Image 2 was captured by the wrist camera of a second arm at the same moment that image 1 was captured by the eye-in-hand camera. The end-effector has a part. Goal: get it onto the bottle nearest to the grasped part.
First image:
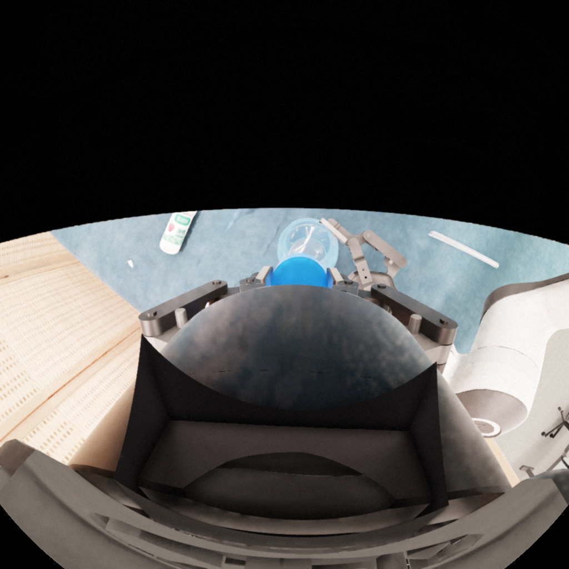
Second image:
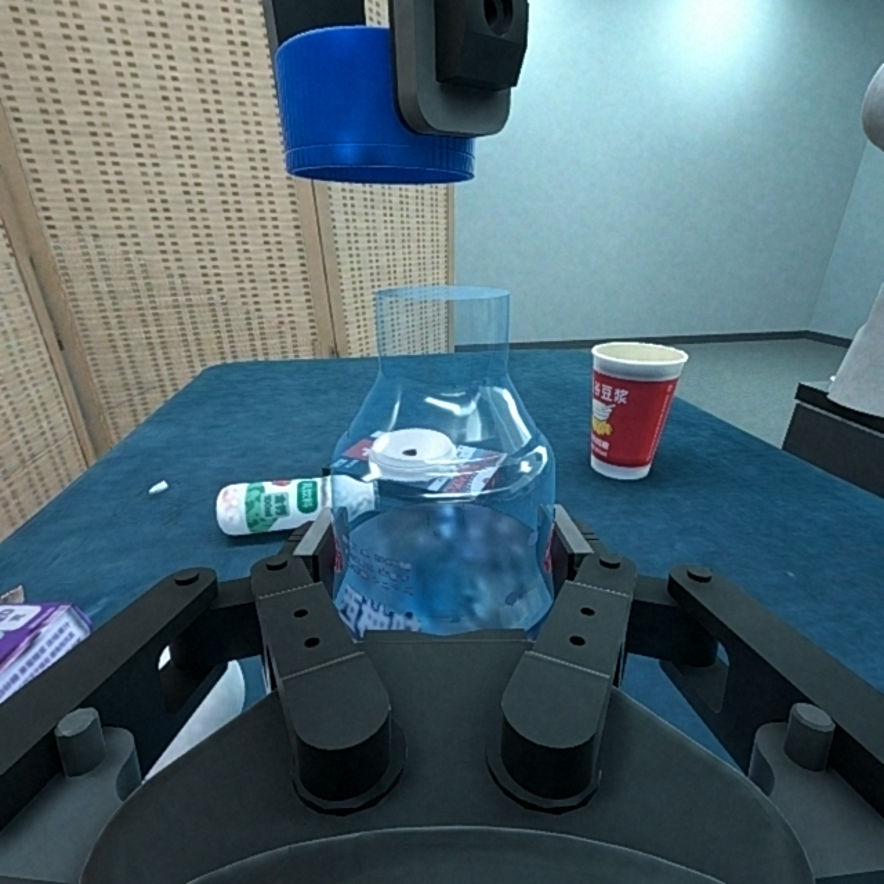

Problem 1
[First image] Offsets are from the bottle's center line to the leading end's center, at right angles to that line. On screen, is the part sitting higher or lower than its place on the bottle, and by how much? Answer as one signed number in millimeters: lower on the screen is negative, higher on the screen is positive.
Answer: -12.5 mm

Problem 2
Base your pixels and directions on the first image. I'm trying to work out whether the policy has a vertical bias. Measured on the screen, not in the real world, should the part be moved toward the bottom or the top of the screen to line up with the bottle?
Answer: Top

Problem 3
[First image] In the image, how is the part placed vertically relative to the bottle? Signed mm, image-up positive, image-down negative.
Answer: -12.5 mm

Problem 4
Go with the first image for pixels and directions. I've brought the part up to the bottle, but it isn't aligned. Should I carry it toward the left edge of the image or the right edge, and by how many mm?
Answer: The right edge, 5.5 mm

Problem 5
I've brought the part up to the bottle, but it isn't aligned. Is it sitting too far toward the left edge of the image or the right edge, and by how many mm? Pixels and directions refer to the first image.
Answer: The left edge, 5.5 mm

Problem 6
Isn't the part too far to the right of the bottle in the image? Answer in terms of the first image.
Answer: No
